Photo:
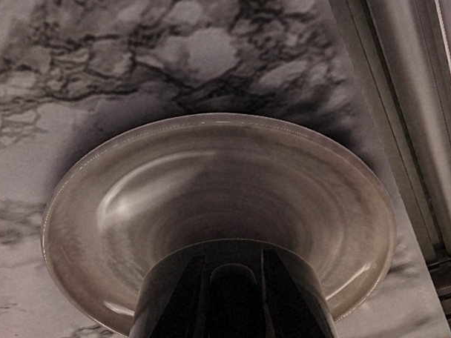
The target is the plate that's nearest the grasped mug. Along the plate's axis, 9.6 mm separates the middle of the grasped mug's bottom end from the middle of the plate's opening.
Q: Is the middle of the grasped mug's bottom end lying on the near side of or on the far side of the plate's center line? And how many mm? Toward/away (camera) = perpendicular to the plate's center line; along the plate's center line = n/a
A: Far side, 3.8 mm

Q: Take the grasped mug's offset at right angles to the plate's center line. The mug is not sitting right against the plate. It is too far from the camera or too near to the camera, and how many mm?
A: Too far from the camera, by 3.8 mm.

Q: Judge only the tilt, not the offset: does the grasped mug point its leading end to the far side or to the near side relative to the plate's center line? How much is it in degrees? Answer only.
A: Near side, 4°

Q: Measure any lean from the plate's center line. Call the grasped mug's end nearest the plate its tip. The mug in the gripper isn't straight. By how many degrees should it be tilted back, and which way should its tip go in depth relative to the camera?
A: 4°, tip away from the camera
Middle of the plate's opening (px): [219, 268]
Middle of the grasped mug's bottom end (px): [229, 289]
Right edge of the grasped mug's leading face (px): [313, 286]
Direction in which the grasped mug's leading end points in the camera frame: [-0.02, -0.56, 0.83]
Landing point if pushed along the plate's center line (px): [228, 272]
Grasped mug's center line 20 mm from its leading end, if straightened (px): [231, 330]
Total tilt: 4°
